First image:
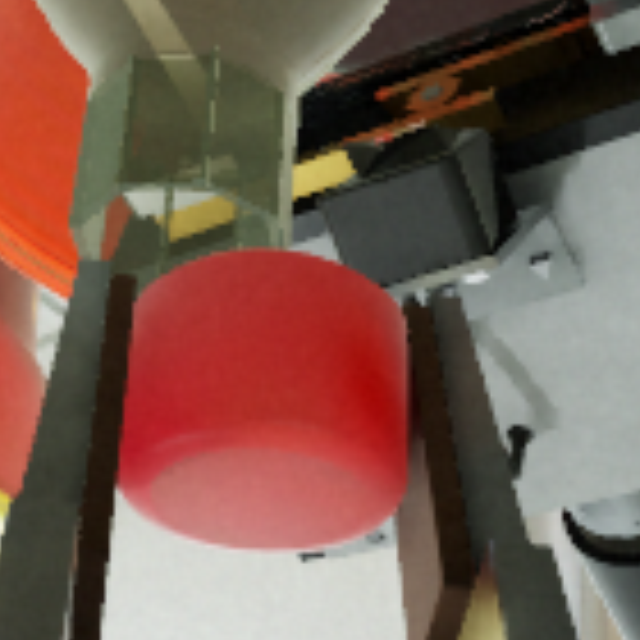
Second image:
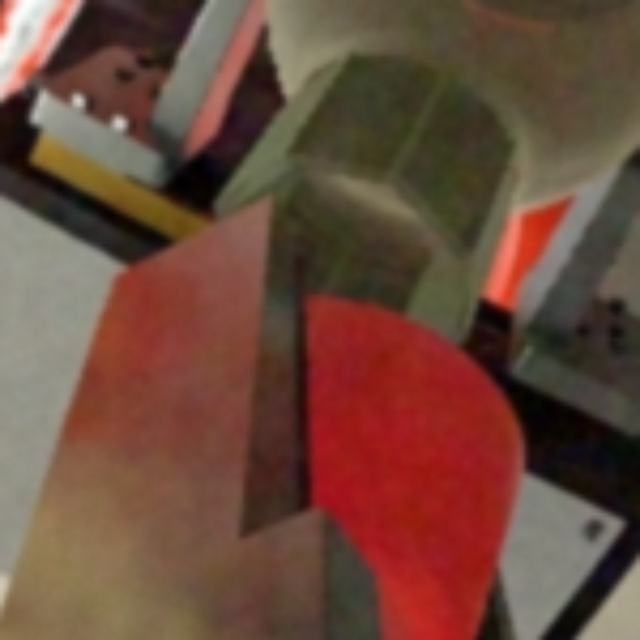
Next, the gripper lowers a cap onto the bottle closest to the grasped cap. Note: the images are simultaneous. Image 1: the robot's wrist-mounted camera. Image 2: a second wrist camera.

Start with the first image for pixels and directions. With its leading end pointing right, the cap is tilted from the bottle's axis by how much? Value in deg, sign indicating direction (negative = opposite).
-0.1
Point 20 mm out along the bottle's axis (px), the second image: (264, 423)
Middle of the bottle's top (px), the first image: (179, 248)
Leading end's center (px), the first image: (268, 319)
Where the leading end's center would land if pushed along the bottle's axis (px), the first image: (271, 264)
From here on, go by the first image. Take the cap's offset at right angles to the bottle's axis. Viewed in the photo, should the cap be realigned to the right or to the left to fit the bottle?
Left
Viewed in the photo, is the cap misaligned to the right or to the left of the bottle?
Right
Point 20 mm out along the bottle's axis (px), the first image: (165, 397)
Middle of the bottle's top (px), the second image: (339, 273)
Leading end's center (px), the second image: (359, 417)
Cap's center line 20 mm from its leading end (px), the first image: (260, 476)
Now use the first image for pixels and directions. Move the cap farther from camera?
No
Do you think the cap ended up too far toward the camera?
No
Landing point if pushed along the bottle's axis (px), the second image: (381, 363)
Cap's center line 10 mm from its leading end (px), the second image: (324, 497)
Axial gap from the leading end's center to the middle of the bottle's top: 8 mm
